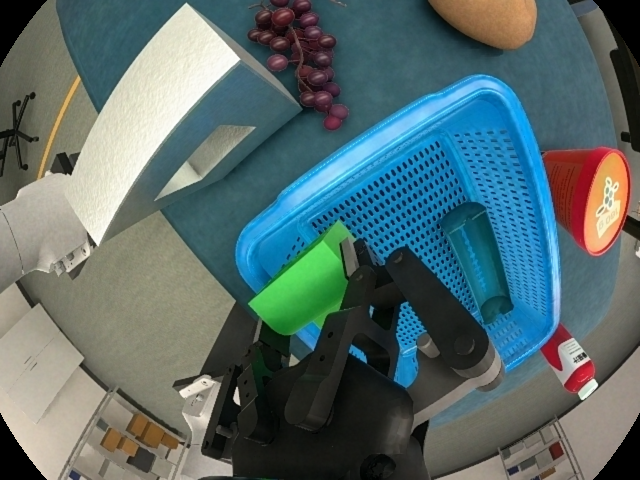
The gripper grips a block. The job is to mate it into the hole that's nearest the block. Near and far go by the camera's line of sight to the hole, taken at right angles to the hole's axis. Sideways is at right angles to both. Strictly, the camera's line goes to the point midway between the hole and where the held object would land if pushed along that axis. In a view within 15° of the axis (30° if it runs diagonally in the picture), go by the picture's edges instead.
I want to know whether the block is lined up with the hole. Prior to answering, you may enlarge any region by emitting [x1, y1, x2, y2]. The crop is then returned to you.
[50, 20, 430, 400]
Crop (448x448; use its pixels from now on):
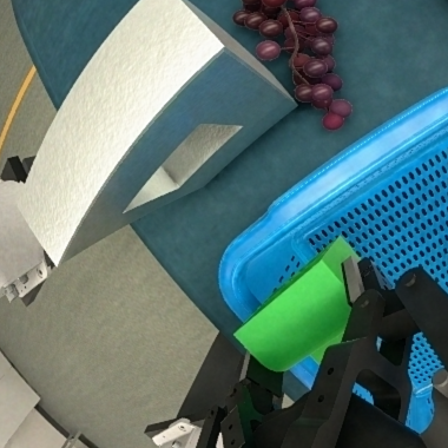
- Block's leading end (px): (291, 280)
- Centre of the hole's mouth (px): (186, 163)
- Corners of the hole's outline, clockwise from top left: (200, 123), (243, 126), (178, 188), (122, 213)
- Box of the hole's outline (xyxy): [122, 123, 243, 213]
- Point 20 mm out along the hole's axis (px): (207, 189)
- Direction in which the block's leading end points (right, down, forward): [-0.66, -0.75, -0.06]
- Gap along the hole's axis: 89 mm
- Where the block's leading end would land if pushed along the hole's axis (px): (187, 156)
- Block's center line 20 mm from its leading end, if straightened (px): (313, 304)
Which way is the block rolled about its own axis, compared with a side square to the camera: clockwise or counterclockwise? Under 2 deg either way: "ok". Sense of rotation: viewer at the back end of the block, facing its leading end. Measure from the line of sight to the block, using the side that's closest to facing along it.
Counterclockwise
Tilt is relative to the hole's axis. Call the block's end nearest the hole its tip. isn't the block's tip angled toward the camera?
no
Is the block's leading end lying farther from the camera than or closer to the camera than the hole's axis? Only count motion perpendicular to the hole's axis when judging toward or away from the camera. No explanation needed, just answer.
Closer
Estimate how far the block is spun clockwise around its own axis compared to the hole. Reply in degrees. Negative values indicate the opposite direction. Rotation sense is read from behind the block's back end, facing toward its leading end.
0
